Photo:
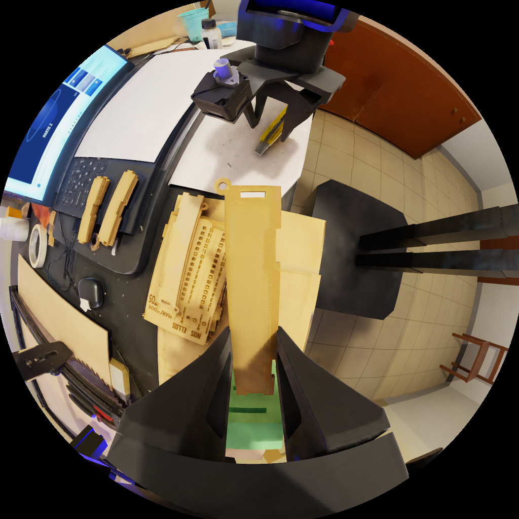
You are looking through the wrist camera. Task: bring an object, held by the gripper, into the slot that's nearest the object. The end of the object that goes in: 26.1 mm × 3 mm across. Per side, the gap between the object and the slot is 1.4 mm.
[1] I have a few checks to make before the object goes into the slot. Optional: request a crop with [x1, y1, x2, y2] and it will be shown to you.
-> [180, 260, 360, 440]
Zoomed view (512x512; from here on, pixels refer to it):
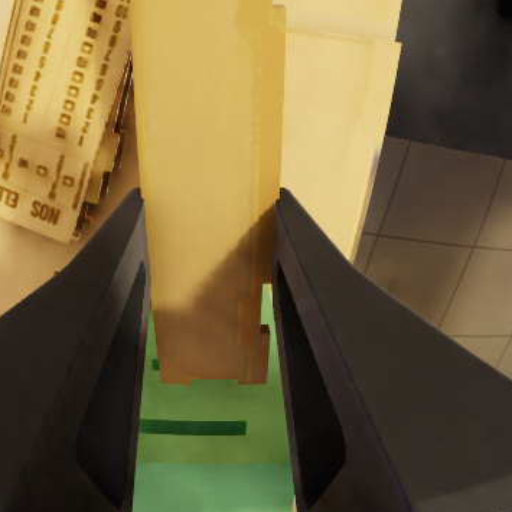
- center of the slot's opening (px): (192, 428)
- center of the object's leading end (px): (213, 380)
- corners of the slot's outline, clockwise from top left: (140, 418), (247, 420), (248, 435), (137, 432)
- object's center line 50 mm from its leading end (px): (210, 227)
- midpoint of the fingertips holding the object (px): (210, 209)
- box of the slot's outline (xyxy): [137, 418, 248, 435]
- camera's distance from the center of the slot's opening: 15.4 cm
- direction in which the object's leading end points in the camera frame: [0.00, 0.98, 0.18]
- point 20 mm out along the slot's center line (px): (189, 377)
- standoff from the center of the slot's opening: 19 mm
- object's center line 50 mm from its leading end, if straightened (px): (207, 205)
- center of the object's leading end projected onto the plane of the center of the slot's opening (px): (215, 429)
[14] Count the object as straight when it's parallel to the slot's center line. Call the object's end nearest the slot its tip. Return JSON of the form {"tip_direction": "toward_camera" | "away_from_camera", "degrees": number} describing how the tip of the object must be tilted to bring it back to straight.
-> {"tip_direction": "toward_camera", "degrees": 11}
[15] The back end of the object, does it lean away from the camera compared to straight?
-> No
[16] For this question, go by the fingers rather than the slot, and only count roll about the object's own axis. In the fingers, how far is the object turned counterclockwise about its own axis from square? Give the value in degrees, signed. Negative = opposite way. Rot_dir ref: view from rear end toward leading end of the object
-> -1
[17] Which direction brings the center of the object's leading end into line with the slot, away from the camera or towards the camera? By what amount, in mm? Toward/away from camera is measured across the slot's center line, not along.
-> away, 1 mm
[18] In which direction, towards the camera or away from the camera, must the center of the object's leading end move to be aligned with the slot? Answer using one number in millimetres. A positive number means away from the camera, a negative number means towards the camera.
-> 1
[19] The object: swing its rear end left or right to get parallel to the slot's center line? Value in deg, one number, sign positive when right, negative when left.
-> 0
